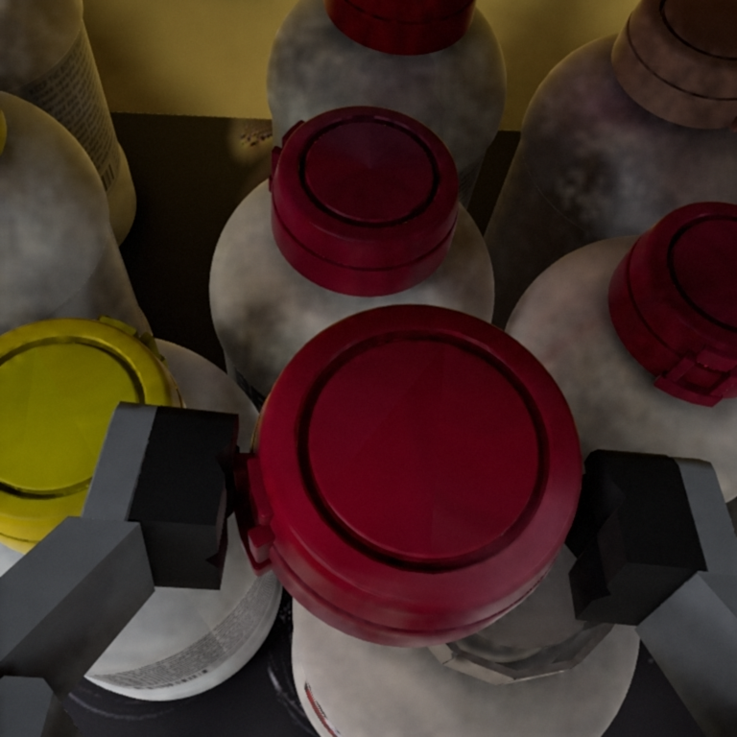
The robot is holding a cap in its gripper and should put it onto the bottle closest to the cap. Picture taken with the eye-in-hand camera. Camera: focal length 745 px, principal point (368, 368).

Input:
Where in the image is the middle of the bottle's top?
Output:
(517, 554)

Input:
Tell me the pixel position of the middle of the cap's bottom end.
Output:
(396, 487)

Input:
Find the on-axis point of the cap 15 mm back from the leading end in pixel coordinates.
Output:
(412, 451)

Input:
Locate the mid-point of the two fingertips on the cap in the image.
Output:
(411, 446)

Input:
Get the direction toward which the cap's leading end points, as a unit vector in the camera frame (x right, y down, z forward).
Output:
[-0.10, 0.44, 0.89]

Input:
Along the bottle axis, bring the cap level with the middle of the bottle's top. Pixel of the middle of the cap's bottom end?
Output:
(377, 534)

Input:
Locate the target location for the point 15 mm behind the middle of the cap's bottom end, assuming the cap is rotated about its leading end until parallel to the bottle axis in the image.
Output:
(411, 450)

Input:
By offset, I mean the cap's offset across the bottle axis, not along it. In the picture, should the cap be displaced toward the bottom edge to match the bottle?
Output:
Yes
